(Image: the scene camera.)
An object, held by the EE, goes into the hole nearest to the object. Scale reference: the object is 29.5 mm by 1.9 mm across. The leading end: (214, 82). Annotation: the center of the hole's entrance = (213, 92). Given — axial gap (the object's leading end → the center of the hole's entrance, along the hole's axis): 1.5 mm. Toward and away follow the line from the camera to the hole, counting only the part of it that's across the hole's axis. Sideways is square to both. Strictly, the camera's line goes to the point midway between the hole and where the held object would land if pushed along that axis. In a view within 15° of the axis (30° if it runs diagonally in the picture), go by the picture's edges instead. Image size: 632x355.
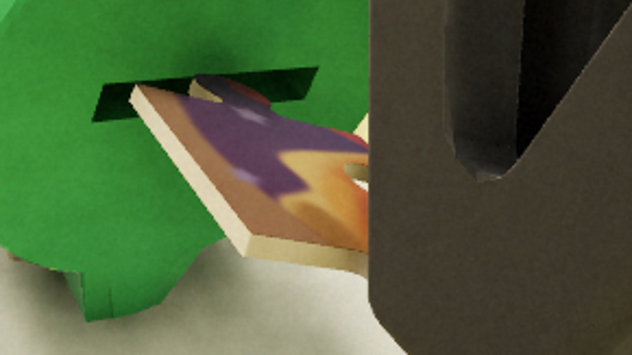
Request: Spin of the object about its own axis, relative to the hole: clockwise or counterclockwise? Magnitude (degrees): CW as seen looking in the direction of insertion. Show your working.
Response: Across its leading end, its midline runs from (211, 89) to (217, 75)
Matched to the hole, that would run from (213, 90) to (215, 75)
So it's rolled about 11° clockwise
Answer: clockwise, 11 degrees
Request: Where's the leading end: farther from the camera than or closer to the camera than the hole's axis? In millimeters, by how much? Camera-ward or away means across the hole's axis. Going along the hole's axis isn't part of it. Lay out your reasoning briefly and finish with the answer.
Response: Leading end at (214, 82), hole at (213, 92)
Gap along the axis ≈ 1.5 mm
Pushed straight in, it lands at (208, 75)
Its miss has a component of 16.5 px closer to the camera
Scale that way ≈ 4.92 px/mm
Offset = 16.5 / 4.92 = 3.4 mm
Answer: closer, 3.4 mm
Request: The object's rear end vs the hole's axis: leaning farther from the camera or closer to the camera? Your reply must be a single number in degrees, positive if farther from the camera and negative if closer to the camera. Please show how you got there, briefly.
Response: If it were straight, the object would be seen about 52° from end-on
It's seen about 32° from end-on
Its rear end leans 52 - 32 = 20° closer to the camera, so its leading end points farther from the camera
Answer: -20
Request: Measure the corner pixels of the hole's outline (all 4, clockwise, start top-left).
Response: (103, 83), (319, 66), (304, 99), (91, 122)
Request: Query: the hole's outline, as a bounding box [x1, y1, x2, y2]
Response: [91, 66, 319, 122]
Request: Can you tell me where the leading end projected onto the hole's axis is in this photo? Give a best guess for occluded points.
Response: (219, 99)
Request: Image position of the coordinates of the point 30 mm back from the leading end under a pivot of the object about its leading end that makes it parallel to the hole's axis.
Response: (365, 272)
